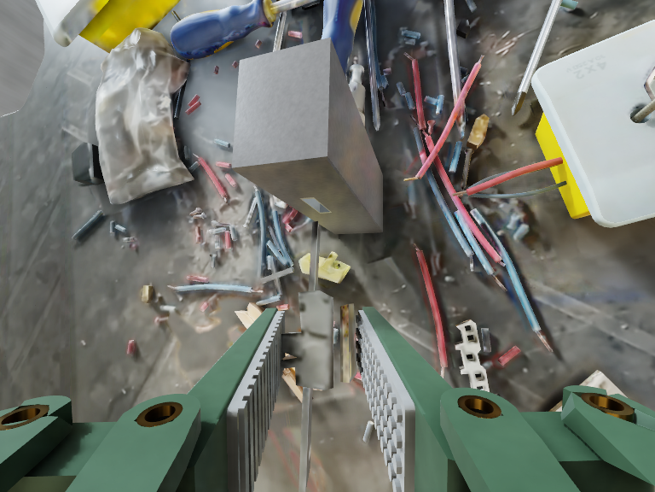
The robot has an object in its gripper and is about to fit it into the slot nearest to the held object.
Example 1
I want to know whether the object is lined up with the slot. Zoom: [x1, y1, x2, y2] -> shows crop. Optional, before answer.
[200, 100, 440, 340]
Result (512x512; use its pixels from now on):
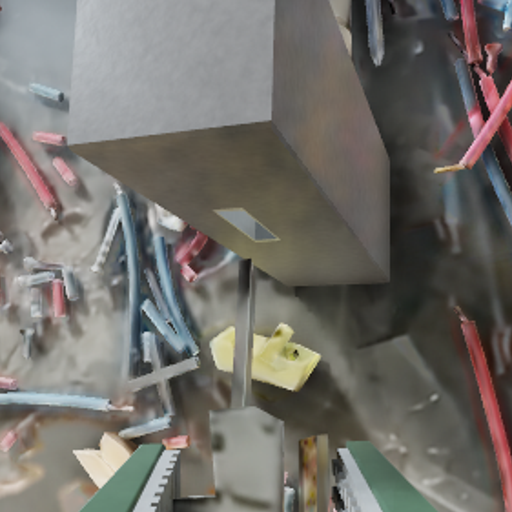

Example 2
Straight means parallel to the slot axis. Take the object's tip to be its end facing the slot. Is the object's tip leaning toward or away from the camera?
It's leaning away from the camera.

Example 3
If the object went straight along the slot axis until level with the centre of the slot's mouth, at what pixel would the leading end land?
[249, 233]

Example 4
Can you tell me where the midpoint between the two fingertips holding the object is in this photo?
[256, 508]

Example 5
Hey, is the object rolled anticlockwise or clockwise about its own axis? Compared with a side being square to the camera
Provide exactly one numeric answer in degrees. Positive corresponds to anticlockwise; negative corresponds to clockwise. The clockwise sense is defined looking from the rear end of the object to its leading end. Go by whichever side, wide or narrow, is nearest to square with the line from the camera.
4

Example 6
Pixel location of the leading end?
[248, 272]

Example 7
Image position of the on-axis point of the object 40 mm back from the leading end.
[242, 464]

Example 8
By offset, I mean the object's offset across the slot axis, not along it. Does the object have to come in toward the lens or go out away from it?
in

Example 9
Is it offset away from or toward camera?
Away

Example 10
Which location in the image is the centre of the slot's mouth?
[249, 226]

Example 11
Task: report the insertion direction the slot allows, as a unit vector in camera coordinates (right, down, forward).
[0.02, -0.99, 0.14]

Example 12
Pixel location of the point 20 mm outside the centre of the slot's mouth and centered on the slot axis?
[246, 321]

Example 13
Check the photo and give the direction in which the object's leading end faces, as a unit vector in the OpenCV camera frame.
[0.02, -0.97, 0.26]

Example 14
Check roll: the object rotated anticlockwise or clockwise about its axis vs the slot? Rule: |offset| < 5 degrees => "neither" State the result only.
clockwise
